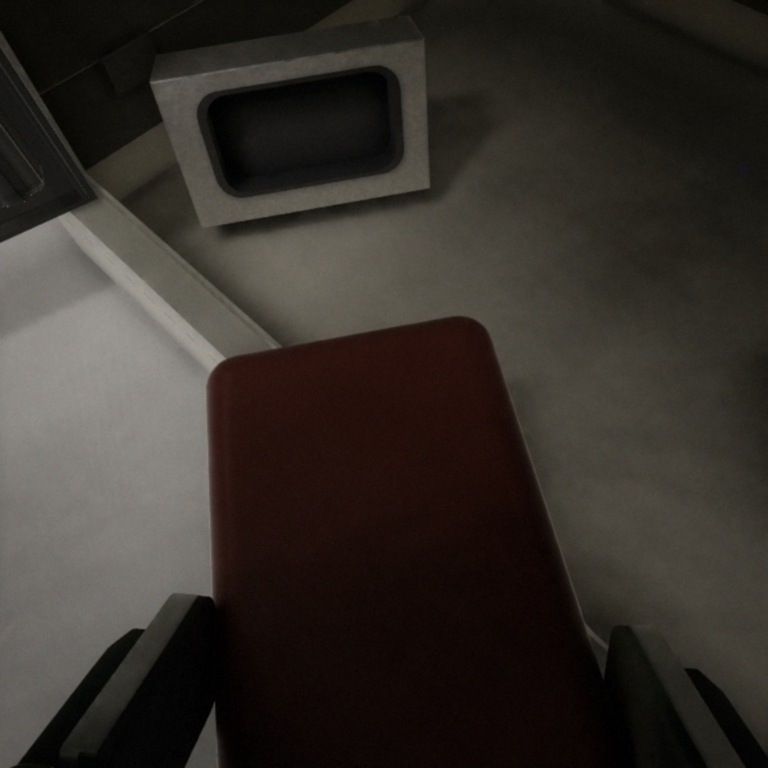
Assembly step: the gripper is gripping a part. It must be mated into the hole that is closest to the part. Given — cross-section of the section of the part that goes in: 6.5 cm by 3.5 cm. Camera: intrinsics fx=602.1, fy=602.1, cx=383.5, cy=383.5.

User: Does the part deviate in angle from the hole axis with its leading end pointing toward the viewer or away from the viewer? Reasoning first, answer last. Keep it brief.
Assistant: Leading end at [350, 363]
50 mm back along its center line: [386, 568]
If it were straight, that would be at [386, 547]
The difference has a component of 26.7 px away from the viewer
At about 2.41 px/mm, that's 26.7 / 2.41 = 11.1 mm
Its back end leans asin(11.1 / 50) = 13° that way, so its leading end points toward the viewer
Final answer: toward

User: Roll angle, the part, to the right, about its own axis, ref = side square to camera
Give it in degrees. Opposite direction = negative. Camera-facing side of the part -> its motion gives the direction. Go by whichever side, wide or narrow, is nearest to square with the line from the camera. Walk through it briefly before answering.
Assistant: Across its leading end, its midline runs from [232, 385] to [466, 342]
Square to the camera, that would run from [231, 383] to [466, 343]
So it's rolled about 1° to the left
Final answer: -1

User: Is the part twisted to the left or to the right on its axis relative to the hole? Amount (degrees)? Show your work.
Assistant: Across its leading end, its midline runs from [232, 385] to [466, 342]
Matched to the hole, that would run from [232, 384] to [466, 343]
So it's rolled about 1° to the left
Final answer: left, 1°

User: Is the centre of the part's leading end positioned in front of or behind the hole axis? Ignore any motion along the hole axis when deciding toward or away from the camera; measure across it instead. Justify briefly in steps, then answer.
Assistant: Leading end at [350, 363], hole at [305, 135]
Gap along the axis ≈ 117.9 mm
Pushed straight in, it lands at [307, 147]
Its miss has a component of 12.0 px away from the viewer
Scale that way ≈ 2.64 px/mm
Offset = 12.0 / 2.64 = 4.5 mm
Final answer: behind

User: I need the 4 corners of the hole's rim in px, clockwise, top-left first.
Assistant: [199, 99], [390, 68], [397, 167], [229, 196]

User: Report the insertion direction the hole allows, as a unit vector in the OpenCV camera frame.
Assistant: [-0.17, -0.71, 0.68]
